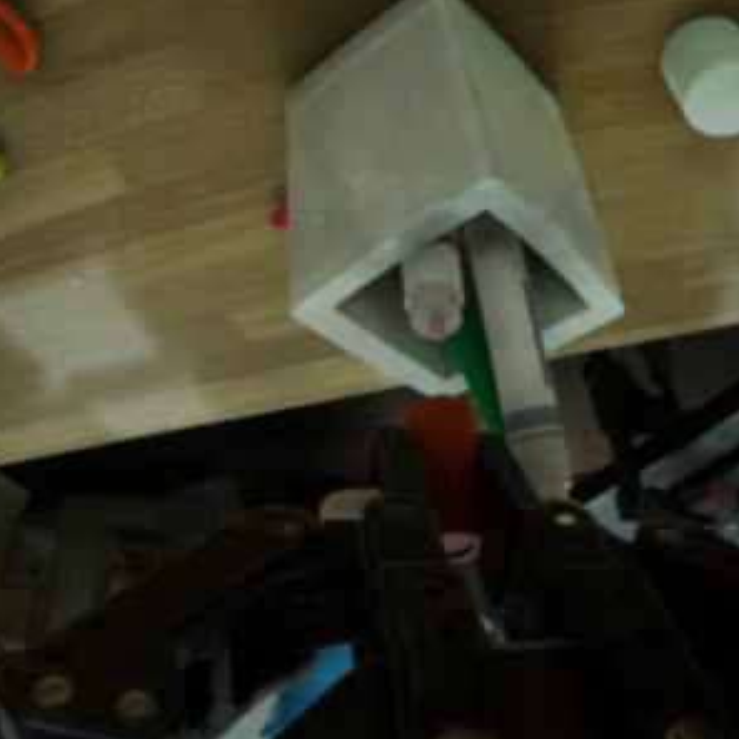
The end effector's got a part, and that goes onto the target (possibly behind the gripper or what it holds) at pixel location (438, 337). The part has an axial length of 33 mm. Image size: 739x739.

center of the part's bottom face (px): [438, 416]
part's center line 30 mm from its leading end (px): [449, 536]
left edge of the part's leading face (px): [402, 420]
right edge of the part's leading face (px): [474, 412]
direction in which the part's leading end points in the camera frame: [0.02, -0.80, 0.60]
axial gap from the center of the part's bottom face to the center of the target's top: 18.7 mm
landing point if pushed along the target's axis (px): [430, 347]

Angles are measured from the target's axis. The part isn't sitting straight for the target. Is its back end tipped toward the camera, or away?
Toward

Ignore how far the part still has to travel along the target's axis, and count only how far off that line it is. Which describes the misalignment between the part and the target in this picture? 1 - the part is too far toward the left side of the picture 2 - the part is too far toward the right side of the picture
1

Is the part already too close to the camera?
No

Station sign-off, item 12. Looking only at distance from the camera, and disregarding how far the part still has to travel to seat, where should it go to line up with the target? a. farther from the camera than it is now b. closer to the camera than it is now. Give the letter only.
b
